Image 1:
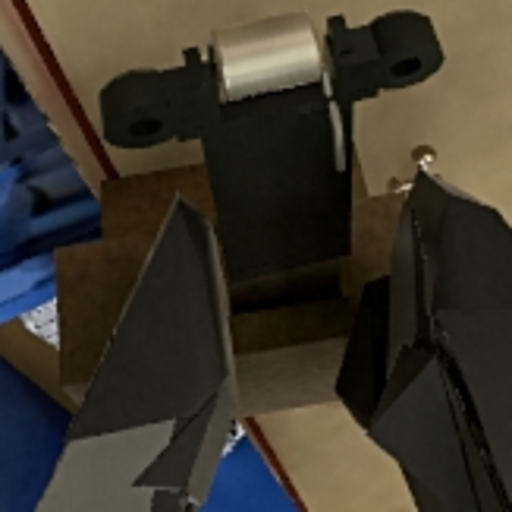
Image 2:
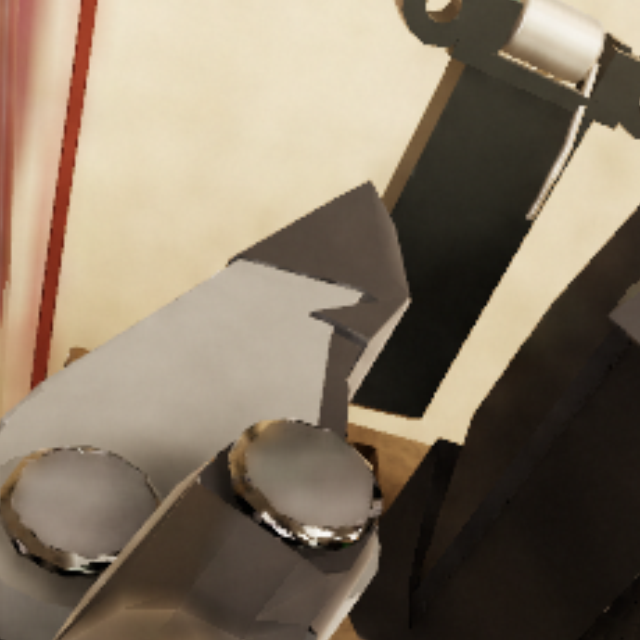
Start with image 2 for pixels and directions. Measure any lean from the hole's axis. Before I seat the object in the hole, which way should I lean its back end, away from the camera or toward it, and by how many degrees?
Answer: Toward the camera, by 5 degrees.
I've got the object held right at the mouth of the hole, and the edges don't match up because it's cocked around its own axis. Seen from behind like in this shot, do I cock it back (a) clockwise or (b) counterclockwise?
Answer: a
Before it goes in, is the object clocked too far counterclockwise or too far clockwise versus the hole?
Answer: counterclockwise
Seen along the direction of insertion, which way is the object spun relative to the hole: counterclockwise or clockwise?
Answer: It's spun counterclockwise.
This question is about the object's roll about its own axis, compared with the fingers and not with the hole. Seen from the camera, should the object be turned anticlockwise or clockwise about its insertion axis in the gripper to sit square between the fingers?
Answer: Clockwise
